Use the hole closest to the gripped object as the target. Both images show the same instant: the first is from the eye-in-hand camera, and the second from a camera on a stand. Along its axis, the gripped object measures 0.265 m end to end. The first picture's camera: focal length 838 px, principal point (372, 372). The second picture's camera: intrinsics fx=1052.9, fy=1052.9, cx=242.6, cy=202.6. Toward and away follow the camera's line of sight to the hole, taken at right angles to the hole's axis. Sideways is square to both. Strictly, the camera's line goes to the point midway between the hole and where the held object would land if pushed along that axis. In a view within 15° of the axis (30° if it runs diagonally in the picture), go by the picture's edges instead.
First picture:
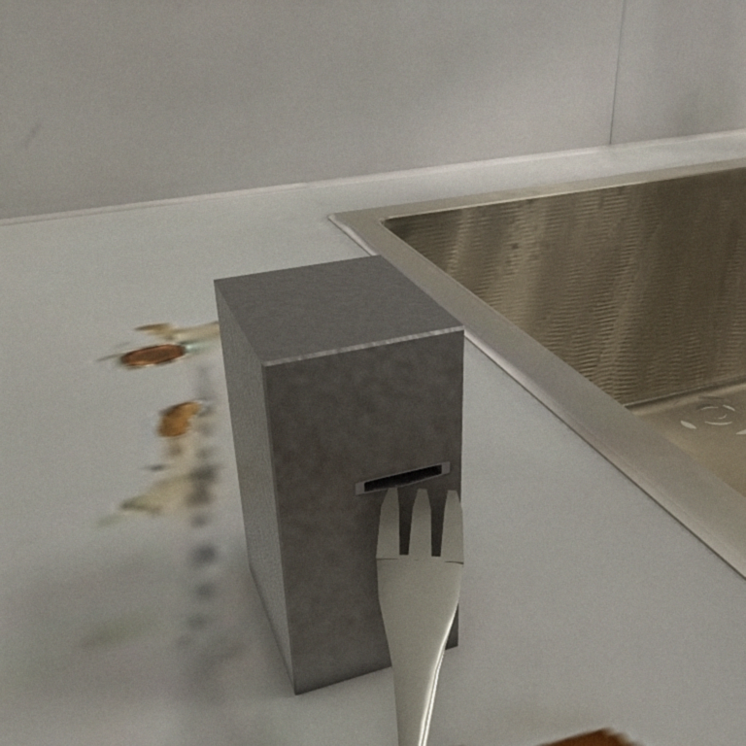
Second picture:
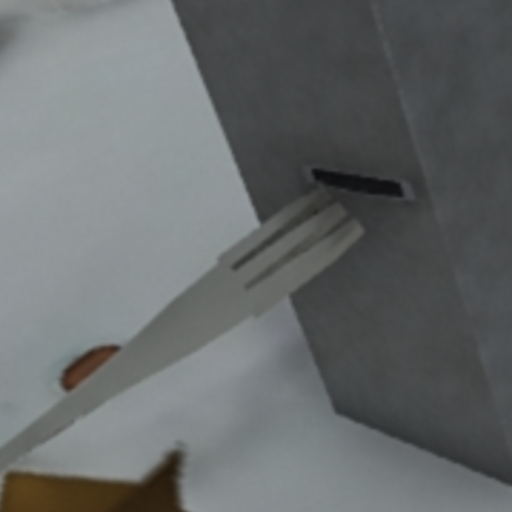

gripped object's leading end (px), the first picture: (422, 491)
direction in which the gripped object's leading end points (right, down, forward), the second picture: [0.81, -0.58, 0.02]
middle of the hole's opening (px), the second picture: (356, 183)
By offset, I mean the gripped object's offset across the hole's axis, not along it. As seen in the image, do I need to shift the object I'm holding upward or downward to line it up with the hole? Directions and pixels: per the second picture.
upward
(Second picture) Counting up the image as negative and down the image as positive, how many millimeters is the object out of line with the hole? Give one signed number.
+1 mm
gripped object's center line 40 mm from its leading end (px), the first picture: (415, 679)
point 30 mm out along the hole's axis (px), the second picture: (189, 316)
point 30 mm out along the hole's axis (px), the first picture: (470, 572)
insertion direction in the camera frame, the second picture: [0.70, -0.52, 0.48]
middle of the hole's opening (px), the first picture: (403, 478)
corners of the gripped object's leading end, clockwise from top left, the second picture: (321, 184), (361, 224), (366, 232), (326, 192)
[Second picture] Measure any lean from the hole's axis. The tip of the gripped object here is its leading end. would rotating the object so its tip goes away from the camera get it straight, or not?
yes
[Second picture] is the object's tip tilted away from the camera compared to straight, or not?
no
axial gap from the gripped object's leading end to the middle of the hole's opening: 5 mm
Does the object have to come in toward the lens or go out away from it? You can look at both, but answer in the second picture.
out
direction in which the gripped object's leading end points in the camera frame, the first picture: [0.07, -0.63, 0.77]
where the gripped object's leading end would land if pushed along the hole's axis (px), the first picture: (412, 478)
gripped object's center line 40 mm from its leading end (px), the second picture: (86, 393)
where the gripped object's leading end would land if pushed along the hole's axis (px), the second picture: (367, 187)
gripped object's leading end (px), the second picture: (342, 207)
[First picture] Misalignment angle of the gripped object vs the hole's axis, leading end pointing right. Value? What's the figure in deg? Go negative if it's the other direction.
+27.5
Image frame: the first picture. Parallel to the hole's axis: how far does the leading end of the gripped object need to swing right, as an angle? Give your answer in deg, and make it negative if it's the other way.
-27.5
